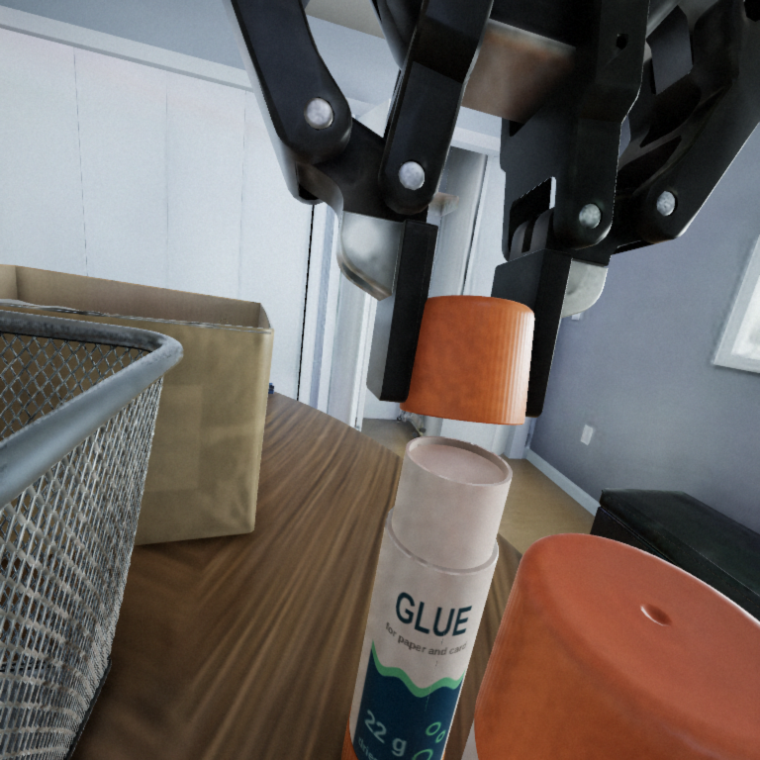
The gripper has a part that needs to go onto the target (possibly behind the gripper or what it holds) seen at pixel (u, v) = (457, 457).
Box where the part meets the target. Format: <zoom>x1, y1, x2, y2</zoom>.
<zoom>280, 250, 590, 560</zoom>
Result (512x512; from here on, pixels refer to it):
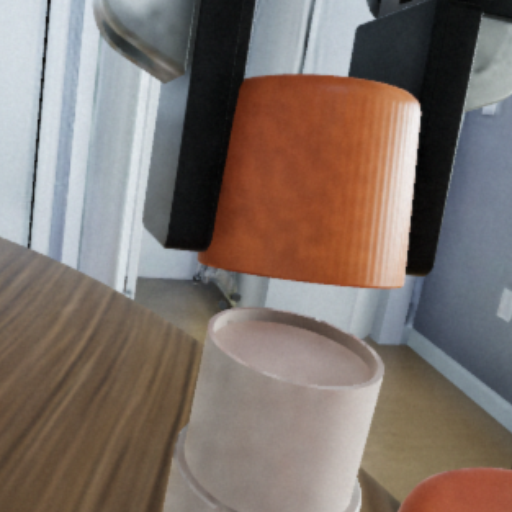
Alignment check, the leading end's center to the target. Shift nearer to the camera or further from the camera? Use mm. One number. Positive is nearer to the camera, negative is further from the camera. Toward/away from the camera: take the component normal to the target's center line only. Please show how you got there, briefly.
Leading end at [296, 272], target at [294, 342]
Gap along the axis ≈ 9.0 mm
Pushed straight on, it lands at [283, 331]
Its miss has a component of 7.7 px further from the camera
Scale that way ≈ 2.81 px/mm
Offset = 7.7 / 2.81 = 2.7 mm
Answer: 2.7
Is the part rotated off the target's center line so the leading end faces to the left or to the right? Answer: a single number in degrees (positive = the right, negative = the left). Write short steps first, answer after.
Leading end at [296, 272]
20 mm back along its center line: [311, 128]
If it were straight, that would be at [328, 129]
The difference has a component of 17.1 px to the left
At about 7.62 px/mm, that's 17.1 / 7.62 = 2.2 mm
Its top leans asin(2.2 / 20) = 6° that way, so its leading end points to the right
Answer: 6
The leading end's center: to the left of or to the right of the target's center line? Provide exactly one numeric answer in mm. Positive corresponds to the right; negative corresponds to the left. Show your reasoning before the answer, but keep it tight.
Leading end at [296, 272], target at [294, 342]
Gap along the axis ≈ 9.0 mm
Pushed straight on, it lands at [283, 331]
Its miss has a component of 13.1 px to the left
Scale that way ≈ 7.38 px/mm
Offset = 13.1 / 7.38 = 1.8 mm
Answer: -1.8
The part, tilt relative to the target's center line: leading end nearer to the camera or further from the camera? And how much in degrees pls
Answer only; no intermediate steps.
Nearer, 12 degrees
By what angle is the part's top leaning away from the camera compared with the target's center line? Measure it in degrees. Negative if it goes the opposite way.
12
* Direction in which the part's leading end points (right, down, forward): [-0.11, 0.99, 0.00]
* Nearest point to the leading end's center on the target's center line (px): [308, 281]
